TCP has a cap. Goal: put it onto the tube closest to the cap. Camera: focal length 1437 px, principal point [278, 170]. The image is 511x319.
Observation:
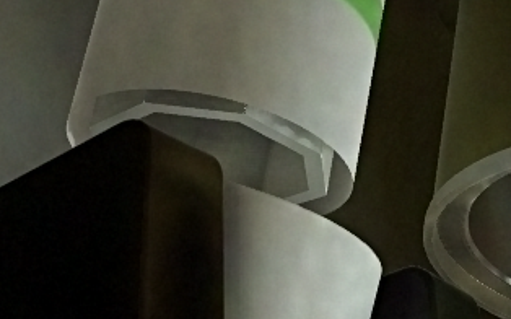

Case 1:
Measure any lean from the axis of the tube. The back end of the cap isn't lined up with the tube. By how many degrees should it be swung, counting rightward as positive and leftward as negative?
+4°
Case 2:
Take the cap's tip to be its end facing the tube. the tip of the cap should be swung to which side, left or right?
left
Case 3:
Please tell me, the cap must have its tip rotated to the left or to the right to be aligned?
To the left.
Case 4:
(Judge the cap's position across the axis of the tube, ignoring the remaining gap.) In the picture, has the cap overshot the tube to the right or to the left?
It has overshot to the right.
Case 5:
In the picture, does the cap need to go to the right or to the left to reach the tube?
It needs to go to the left.
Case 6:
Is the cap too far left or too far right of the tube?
right
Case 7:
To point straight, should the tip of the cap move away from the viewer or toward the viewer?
away
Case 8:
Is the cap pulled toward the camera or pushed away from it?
pulled
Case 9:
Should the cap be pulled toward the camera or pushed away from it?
pushed
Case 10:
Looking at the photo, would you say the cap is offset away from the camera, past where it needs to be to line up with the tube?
No
